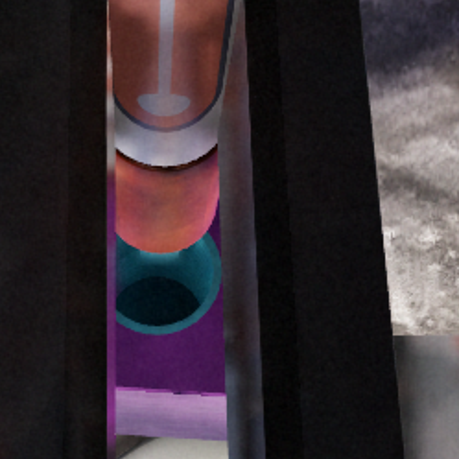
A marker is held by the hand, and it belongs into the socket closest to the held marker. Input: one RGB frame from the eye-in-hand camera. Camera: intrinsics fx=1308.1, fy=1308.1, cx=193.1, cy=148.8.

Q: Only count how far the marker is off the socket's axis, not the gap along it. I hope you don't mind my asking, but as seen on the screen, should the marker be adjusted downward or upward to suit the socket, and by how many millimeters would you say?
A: Downward, 2.0 mm
